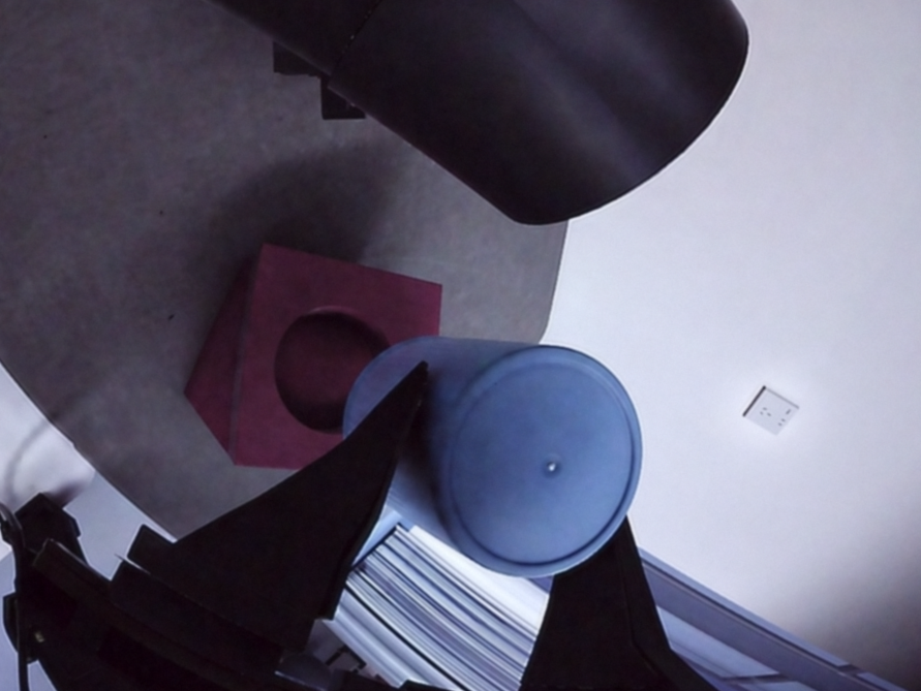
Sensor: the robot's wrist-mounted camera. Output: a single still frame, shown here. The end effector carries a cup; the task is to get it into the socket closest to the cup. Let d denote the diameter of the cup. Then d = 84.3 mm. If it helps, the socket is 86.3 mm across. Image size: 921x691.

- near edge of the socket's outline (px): (274, 366)
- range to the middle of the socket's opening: 29.9 cm
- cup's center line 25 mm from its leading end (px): (450, 433)
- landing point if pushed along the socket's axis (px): (351, 416)
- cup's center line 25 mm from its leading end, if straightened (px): (467, 431)
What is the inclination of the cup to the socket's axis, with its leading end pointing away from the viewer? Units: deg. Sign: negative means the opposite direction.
+17.2
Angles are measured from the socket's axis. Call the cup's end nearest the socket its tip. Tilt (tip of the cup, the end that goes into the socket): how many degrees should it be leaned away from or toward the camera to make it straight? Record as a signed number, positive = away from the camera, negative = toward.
-17.2°
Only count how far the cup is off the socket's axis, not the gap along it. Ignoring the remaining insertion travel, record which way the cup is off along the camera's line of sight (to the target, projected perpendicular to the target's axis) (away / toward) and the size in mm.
Away, 10.4 mm
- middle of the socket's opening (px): (337, 369)
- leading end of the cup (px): (435, 427)
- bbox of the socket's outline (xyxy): [274, 305, 395, 434]
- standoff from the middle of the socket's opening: 107.5 mm
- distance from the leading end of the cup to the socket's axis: 32.5 mm
